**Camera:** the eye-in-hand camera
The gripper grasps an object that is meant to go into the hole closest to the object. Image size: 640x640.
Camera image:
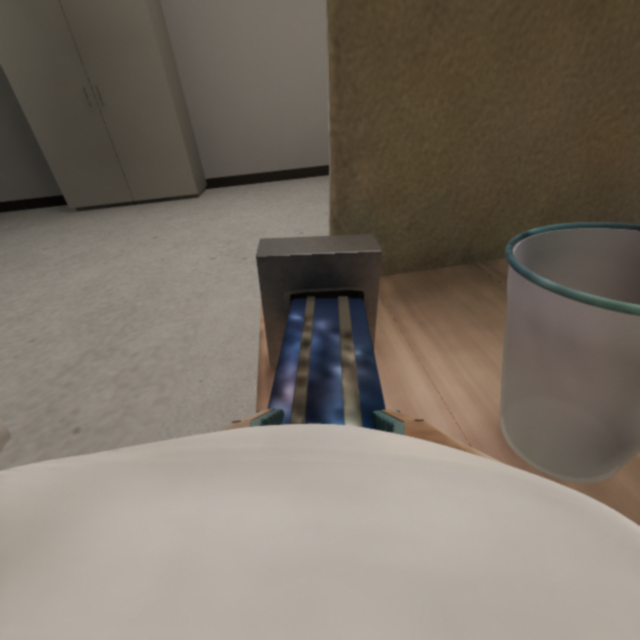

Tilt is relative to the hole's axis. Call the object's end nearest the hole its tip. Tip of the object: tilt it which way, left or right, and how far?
4.7° to the left
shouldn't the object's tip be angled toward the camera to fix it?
yes
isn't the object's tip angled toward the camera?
no
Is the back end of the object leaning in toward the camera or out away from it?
toward
